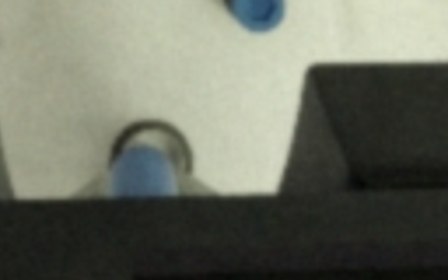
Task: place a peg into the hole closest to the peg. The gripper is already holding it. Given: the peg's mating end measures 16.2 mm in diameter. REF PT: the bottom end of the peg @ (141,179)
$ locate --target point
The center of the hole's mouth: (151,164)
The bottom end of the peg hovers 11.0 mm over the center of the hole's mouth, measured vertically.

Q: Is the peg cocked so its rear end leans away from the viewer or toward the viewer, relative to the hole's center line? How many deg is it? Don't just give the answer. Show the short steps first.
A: If it were straight, the peg would be seen about 19° from end-on
It's seen about 19° from end-on
Its rear end leans 19 - 19 = 0°
=> 0°
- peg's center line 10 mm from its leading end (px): (141,195)
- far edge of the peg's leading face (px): (143,215)
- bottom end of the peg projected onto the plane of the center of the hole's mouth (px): (141,163)
